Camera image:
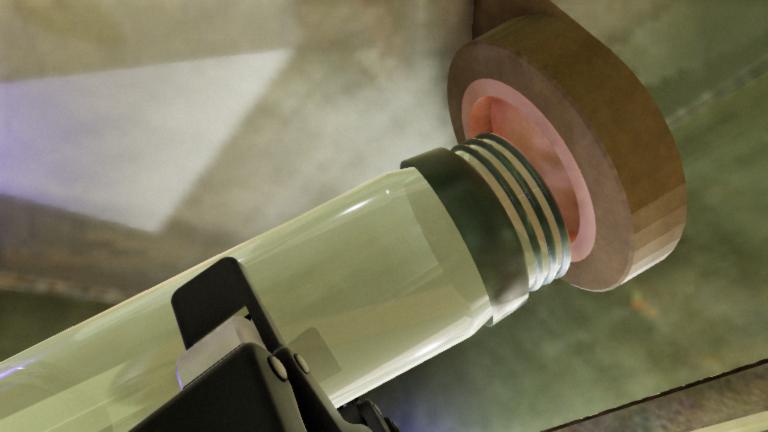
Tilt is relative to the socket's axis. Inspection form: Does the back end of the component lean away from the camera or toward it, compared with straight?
The back end leans 2° toward the camera.
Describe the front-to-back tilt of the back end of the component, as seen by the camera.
Leaning toward the camera
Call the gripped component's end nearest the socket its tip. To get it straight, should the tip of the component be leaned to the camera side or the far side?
Lean it 2° to the camera side.
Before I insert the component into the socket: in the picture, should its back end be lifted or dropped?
Dropped
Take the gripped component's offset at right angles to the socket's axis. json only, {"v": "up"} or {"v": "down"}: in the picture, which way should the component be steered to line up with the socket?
{"v": "up"}
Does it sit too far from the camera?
Yes.
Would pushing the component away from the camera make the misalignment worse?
Yes
